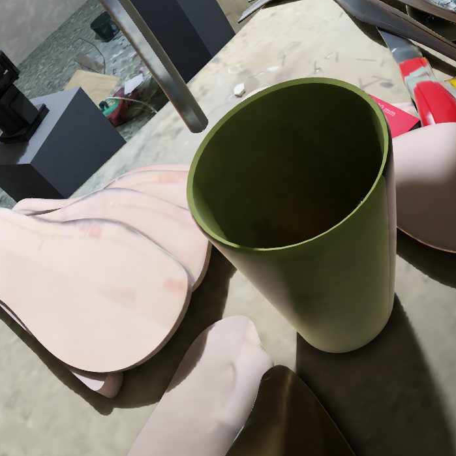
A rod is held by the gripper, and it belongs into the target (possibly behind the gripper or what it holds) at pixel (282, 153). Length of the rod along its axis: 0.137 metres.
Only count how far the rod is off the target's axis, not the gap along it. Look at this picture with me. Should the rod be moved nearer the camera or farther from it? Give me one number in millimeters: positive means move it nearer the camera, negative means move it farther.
-3 mm
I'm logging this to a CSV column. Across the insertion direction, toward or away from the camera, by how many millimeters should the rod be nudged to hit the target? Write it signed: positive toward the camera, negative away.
-3
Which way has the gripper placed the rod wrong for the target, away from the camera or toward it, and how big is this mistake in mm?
Toward the camera, 3 mm.
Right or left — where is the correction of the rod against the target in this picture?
Right
